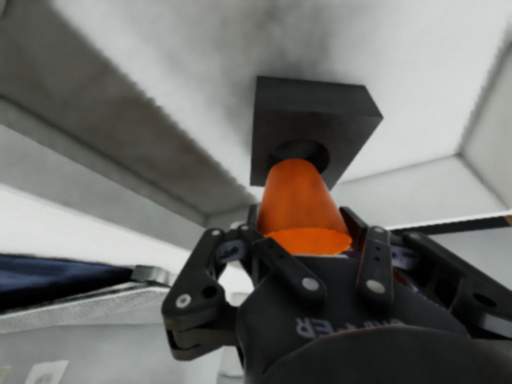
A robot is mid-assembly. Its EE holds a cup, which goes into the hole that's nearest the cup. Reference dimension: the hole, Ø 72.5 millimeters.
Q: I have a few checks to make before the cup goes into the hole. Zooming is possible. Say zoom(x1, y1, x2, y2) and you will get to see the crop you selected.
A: zoom(200, 70, 410, 280)
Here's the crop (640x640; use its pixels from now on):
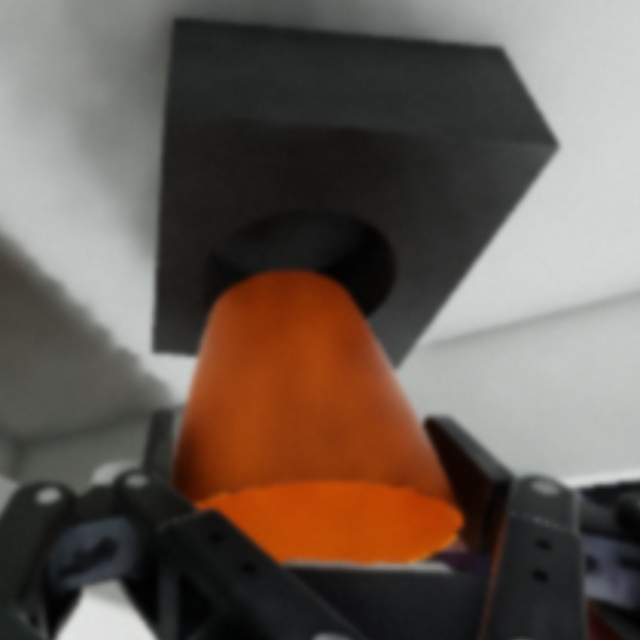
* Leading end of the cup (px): (279,320)
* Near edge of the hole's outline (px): (289,211)
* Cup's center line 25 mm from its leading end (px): (286,377)
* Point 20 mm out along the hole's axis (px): (299,328)
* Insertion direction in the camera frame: [0.05, -0.83, 0.56]
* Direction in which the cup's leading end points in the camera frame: [0.03, -0.81, 0.58]
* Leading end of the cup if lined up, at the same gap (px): (299,325)
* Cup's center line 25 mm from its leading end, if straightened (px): (284,378)
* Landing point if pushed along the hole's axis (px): (276,282)

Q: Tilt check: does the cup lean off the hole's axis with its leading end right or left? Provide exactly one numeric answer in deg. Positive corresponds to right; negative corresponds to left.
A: -2
